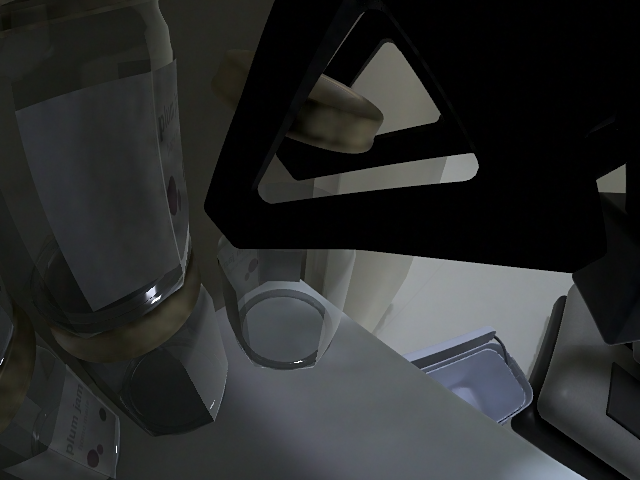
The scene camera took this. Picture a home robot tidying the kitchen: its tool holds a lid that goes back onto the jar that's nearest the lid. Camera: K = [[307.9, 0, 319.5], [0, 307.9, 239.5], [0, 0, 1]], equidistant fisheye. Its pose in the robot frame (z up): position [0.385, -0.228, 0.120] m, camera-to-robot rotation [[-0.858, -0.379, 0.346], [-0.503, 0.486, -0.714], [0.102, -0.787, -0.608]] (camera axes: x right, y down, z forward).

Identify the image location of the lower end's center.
(293, 108)
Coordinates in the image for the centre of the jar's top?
(288, 211)
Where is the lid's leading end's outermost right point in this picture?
(369, 139)
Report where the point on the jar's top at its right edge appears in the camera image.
(350, 214)
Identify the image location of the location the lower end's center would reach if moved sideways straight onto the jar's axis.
(295, 108)
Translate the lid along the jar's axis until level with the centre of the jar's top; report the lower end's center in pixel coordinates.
(287, 210)
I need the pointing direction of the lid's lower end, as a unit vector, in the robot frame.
[0.28, 0.14, -0.95]
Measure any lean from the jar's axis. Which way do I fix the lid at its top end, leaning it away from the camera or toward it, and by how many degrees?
Away from the camera, 2°
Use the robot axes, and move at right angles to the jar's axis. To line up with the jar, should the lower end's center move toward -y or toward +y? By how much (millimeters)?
0.0 mm
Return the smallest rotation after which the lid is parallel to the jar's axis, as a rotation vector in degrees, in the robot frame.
[-8, 17, 0]
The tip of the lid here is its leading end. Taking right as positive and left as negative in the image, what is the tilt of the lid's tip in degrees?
-18°
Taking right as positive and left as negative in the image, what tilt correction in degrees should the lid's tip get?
18°
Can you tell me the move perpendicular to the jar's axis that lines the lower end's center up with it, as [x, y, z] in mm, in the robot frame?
[-0.5, 0.0, 0.0]
